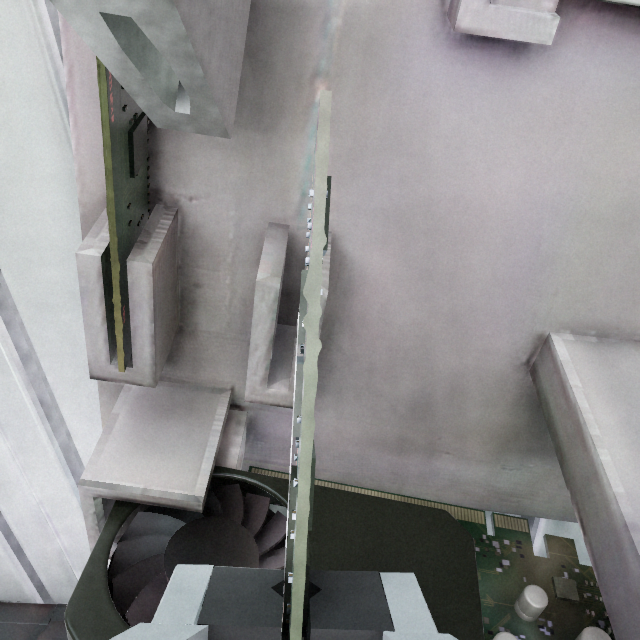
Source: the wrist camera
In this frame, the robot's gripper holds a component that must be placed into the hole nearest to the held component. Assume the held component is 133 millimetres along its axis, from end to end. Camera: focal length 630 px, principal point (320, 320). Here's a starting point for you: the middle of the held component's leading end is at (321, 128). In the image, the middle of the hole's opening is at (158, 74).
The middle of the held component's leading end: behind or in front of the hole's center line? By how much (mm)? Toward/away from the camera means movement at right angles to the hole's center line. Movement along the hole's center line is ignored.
behind, 6.4 mm

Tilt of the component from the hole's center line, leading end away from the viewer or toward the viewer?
away

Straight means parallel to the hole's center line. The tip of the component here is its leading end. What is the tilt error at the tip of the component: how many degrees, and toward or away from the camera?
2° away from the camera

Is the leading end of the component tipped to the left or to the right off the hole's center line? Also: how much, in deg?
left, 5 deg

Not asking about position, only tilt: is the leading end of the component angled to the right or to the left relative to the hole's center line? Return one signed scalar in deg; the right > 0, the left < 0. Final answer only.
-5

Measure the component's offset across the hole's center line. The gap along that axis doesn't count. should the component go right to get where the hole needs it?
no

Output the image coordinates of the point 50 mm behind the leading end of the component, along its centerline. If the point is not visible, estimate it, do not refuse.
(300, 501)

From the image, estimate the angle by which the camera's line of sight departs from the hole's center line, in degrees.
74 deg

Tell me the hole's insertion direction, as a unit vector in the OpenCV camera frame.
[0.15, -0.99, -0.05]

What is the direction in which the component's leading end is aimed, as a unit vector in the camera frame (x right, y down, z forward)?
[0.06, -1.00, -0.03]

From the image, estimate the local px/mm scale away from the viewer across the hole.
2.8

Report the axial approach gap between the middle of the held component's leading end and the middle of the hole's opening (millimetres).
0.9 mm

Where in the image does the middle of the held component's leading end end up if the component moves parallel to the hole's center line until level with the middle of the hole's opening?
(322, 121)

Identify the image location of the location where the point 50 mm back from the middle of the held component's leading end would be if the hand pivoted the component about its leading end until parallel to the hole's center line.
(267, 496)

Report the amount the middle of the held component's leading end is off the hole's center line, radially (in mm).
21.6 mm

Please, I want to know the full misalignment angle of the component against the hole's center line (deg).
5 deg
